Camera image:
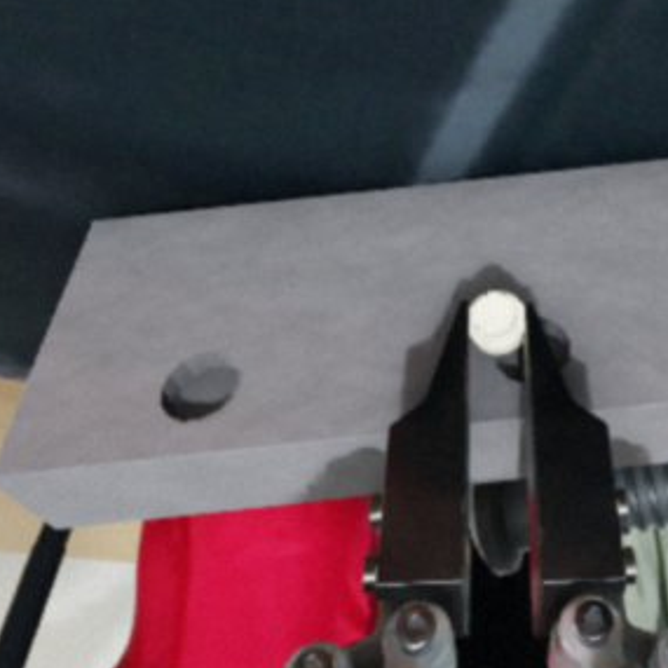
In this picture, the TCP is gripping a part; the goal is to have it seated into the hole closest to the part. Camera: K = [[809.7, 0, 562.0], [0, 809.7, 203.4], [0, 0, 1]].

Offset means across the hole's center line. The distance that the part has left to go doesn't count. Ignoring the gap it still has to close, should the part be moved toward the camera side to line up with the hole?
Yes
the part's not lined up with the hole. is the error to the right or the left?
to the left
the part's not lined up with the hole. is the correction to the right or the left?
to the right
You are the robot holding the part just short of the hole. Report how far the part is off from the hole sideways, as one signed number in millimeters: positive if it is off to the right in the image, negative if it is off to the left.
-5.5 mm
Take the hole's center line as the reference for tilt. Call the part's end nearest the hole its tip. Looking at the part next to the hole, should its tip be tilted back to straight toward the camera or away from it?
Its tip should be tilted back toward the camera.
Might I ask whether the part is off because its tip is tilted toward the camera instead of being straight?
No
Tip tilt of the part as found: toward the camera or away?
As found, the tip is tilted 19° away from the camera.
